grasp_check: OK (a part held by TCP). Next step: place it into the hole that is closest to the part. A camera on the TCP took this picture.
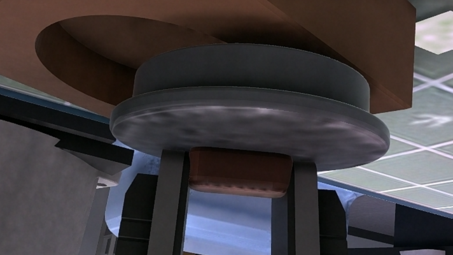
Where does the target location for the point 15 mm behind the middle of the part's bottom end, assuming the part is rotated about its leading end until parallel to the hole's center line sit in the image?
(241, 153)

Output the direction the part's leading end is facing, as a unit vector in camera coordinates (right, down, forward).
[0.09, -0.97, 0.23]

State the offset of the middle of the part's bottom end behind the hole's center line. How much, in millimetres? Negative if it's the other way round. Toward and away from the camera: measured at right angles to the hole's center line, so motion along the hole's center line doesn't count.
-16

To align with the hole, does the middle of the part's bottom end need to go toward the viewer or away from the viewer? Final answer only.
Away

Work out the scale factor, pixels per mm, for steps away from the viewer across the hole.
1.5

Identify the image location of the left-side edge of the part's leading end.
(135, 77)

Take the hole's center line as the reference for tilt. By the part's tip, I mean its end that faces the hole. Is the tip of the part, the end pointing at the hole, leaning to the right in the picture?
No

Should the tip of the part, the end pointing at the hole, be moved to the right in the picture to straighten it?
Yes

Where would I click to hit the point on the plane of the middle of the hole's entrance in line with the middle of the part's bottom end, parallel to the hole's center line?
(253, 68)

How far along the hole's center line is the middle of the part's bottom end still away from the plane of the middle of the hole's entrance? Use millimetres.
5 mm

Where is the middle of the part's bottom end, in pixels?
(250, 89)

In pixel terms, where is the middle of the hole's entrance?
(155, 78)

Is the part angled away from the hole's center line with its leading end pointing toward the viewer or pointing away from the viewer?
Toward

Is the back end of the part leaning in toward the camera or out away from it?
away

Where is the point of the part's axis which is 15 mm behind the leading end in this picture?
(245, 154)
